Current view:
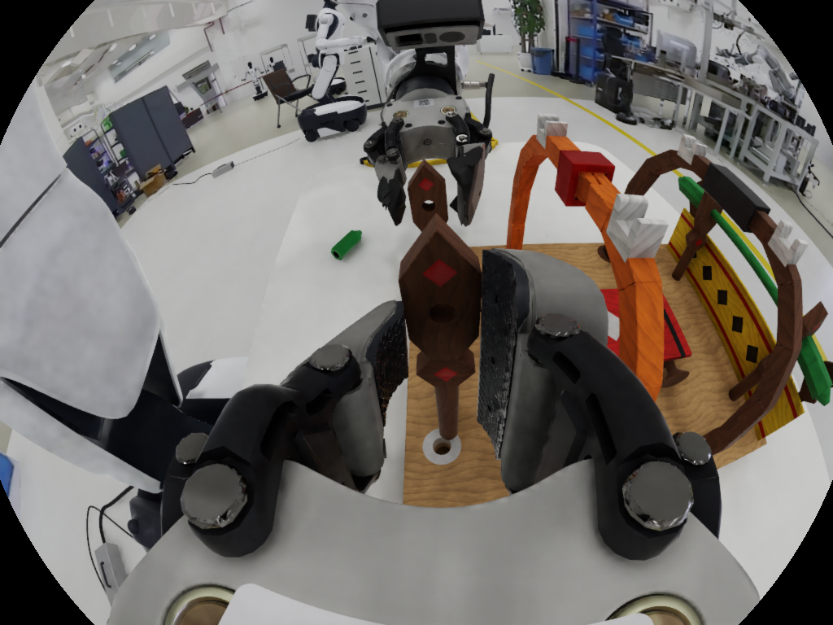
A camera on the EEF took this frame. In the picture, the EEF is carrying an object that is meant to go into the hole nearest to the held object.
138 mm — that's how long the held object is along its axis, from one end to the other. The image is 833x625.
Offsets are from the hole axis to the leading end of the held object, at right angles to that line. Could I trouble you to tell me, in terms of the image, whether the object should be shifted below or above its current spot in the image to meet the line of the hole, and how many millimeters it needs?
Below, 5.8 mm
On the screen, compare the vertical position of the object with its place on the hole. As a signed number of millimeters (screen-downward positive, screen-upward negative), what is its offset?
-5.8 mm
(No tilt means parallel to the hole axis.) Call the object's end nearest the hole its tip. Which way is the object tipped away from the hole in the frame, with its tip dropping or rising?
dropping
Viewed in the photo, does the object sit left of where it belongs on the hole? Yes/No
No
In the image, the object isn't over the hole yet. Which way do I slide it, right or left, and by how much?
Left, 4.7 mm
